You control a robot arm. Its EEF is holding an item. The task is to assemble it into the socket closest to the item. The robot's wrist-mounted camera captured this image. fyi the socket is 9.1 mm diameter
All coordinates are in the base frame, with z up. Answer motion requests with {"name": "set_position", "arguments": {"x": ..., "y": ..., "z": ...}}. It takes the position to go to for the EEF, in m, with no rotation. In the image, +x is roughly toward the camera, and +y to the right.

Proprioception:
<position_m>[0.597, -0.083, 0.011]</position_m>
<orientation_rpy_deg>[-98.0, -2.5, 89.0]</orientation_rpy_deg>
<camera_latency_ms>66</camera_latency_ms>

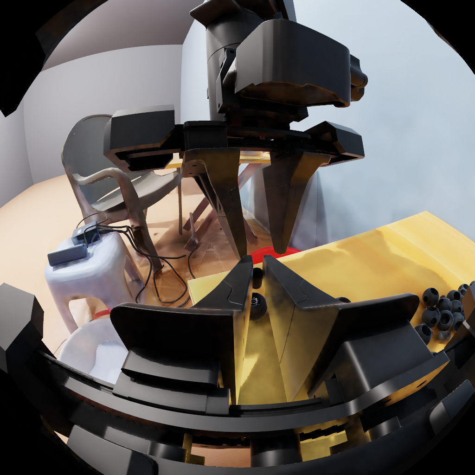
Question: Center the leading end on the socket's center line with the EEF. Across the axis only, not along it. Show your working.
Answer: Now at [0.597, -0.083, 0.011]
Move by [0.009, -0.001, 0.000]
x: 0.597 + 0.009 = 0.606
y: -0.083 - 0.001 = -0.084
z: 0.011 + 0.000 = 0.011
=> {"name": "set_position", "arguments": {"x": 0.606, "y": -0.084, "z": 0.011}}
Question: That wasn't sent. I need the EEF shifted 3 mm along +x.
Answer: {"name": "set_position", "arguments": {"x": 0.600, "y": -0.083, "z": 0.011}}
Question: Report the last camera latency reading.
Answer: 66 ms
